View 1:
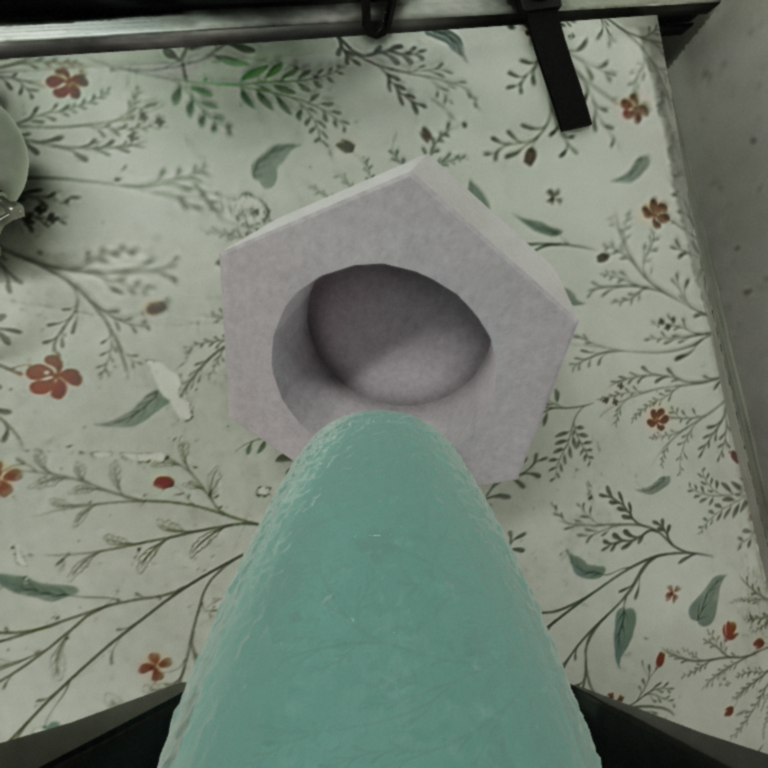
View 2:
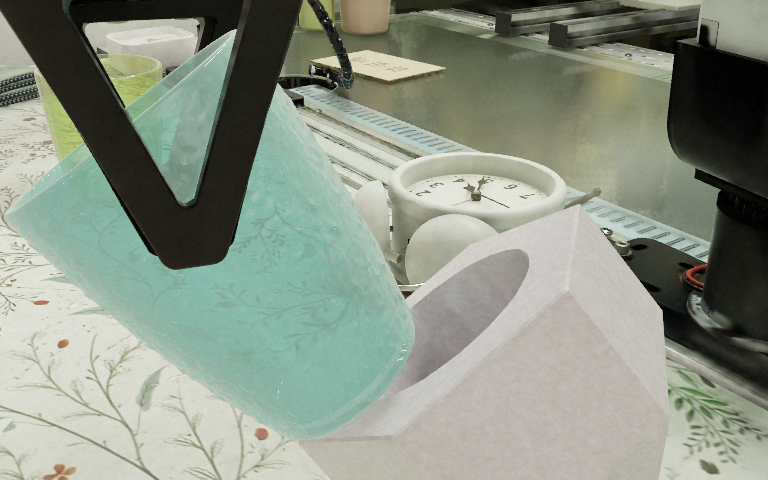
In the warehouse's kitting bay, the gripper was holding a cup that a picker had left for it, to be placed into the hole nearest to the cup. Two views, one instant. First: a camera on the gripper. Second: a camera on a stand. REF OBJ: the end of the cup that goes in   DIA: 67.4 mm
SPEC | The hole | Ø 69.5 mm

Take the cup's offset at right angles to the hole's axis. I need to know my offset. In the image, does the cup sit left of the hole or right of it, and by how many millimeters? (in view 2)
Left of it, 32.4 mm

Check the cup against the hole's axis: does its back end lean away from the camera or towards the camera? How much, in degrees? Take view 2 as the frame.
10 degrees towards

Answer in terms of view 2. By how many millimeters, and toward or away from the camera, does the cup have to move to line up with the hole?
3.8 mm away from the camera.

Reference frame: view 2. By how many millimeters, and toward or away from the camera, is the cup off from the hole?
3.8 mm toward the camera.
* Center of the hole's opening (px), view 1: (380, 376)
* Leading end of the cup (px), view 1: (378, 473)
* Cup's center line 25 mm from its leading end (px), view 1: (378, 534)
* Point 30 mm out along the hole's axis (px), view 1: (359, 435)
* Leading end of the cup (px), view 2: (346, 374)
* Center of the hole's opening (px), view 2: (439, 321)
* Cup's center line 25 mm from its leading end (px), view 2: (296, 317)
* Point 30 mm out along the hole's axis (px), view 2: (379, 249)
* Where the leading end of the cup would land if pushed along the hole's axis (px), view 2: (362, 392)
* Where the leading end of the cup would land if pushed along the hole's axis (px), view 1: (382, 458)
